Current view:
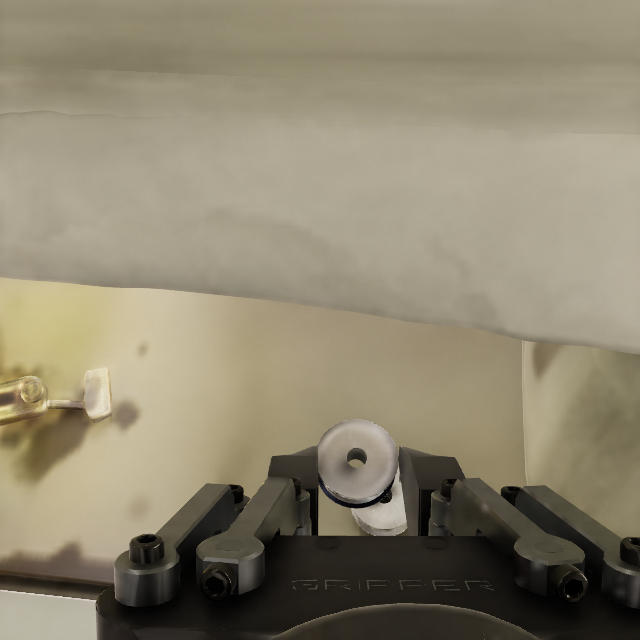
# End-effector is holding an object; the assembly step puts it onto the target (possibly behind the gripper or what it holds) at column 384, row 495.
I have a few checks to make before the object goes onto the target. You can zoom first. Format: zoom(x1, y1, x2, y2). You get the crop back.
zoom(270, 390, 480, 600)
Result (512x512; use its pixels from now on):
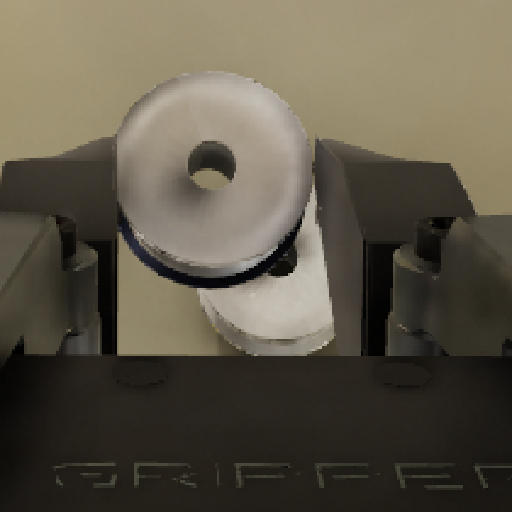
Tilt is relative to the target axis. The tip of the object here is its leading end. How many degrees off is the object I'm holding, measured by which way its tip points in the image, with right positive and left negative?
-3°
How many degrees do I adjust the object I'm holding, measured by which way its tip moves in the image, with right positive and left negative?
3°
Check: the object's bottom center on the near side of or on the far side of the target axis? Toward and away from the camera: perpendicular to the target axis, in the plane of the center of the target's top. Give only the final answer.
Near side
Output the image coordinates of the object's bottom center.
[208, 192]
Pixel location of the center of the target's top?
[278, 256]
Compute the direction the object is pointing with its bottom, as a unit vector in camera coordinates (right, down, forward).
[0.00, 0.50, 0.86]
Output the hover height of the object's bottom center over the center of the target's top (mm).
43.6
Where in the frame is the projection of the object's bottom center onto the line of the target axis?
[285, 152]
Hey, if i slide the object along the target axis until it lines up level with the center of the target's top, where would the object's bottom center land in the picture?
[211, 292]
